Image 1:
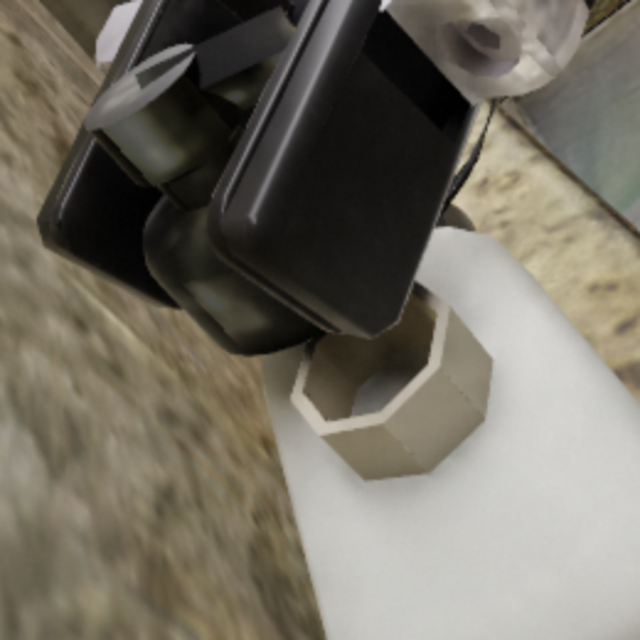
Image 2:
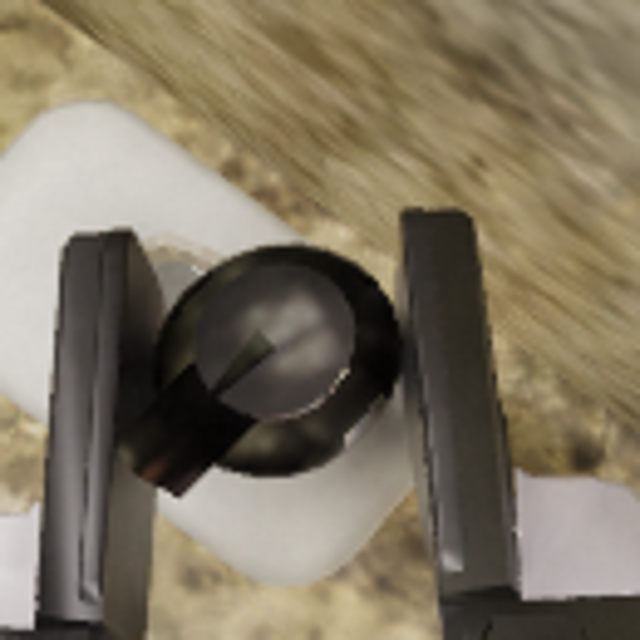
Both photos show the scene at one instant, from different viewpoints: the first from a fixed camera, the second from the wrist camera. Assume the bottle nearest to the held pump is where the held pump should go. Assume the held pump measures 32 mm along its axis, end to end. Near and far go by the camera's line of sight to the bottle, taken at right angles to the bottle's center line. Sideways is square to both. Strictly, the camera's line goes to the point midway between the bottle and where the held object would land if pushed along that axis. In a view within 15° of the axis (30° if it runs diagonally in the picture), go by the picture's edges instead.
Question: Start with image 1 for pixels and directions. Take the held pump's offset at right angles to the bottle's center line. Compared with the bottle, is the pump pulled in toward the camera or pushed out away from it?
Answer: Pushed out

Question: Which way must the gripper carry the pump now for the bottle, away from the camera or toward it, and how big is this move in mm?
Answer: Toward the camera, 14.7 mm.

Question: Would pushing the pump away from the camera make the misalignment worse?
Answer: Yes
